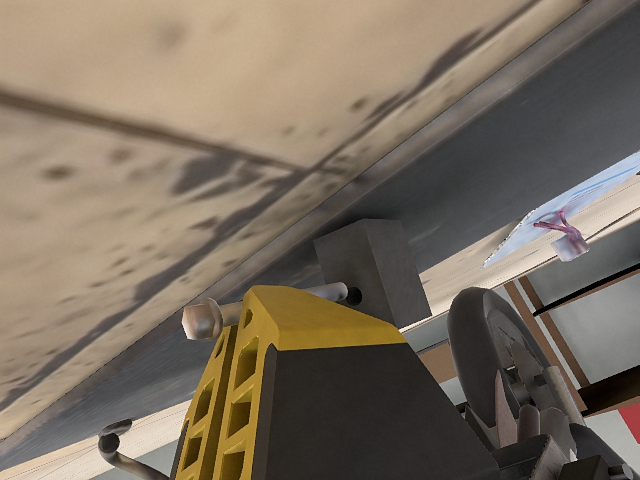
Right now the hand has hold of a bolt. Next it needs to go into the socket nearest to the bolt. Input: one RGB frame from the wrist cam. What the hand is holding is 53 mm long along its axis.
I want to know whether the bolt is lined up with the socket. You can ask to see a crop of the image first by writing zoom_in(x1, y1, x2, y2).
zoom_in(270, 240, 370, 340)
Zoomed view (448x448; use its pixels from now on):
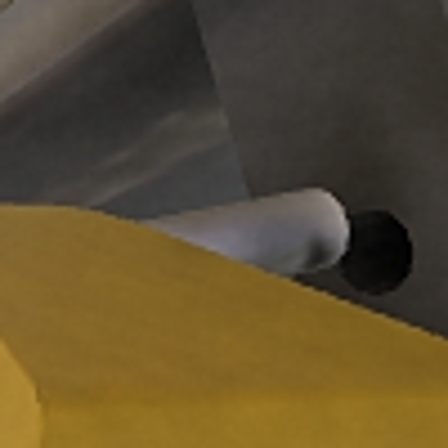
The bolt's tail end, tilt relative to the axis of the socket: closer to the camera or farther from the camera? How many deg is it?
Farther, 14 degrees
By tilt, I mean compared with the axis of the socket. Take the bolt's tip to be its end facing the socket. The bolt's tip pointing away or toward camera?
toward
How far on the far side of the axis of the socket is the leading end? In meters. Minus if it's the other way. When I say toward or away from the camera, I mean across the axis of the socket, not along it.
0.0005
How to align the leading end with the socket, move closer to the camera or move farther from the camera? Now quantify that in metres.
Closer, 0.0005 m
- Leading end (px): [317, 227]
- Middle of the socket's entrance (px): [373, 252]
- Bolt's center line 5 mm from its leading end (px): [267, 238]
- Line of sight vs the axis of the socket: 31 degrees
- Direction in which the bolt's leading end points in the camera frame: [0.74, -0.08, 0.67]
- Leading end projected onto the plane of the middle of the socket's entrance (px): [359, 219]
